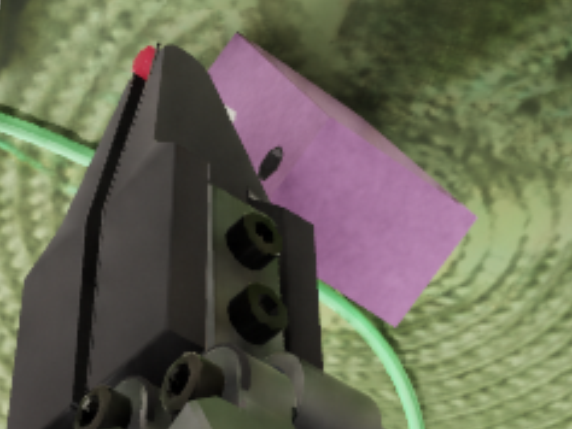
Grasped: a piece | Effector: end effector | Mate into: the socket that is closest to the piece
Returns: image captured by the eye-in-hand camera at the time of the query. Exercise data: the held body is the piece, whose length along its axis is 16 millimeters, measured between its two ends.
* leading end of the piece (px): (230, 120)
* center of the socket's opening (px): (270, 163)
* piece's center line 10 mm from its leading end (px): (172, 81)
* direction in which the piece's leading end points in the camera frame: [0.78, 0.55, 0.29]
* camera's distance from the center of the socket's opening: 20.6 cm
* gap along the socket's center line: 0.0102 m
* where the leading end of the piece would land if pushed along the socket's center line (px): (288, 159)
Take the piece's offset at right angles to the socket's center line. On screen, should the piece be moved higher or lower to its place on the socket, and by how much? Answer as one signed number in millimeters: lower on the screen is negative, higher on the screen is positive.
-1.8 mm
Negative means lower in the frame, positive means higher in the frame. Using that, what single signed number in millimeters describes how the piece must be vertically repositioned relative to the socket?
-1.8 mm
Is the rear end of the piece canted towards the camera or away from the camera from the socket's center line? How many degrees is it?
0°
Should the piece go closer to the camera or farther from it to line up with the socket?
Farther
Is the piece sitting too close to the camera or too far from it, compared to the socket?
Too close
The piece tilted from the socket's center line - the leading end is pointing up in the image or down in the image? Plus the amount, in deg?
1° down
